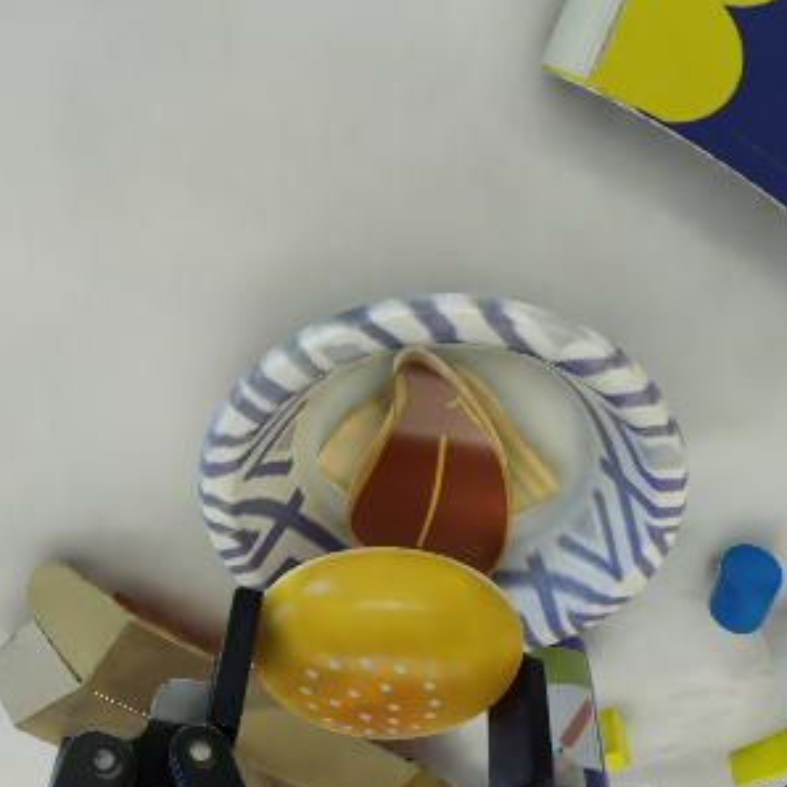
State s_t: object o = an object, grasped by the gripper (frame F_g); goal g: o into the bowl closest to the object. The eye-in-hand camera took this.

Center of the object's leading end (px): (385, 637)
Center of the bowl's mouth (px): (445, 535)
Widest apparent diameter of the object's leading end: 263 px
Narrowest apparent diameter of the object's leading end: 159 px
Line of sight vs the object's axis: 54°
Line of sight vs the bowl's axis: 46°
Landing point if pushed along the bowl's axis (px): (388, 535)

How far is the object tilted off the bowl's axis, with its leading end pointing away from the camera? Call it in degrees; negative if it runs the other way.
2

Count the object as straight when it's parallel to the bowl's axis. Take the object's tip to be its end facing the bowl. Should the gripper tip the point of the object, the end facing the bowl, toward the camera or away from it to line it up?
Toward the camera

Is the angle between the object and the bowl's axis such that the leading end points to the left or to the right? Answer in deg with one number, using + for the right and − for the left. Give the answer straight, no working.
-1
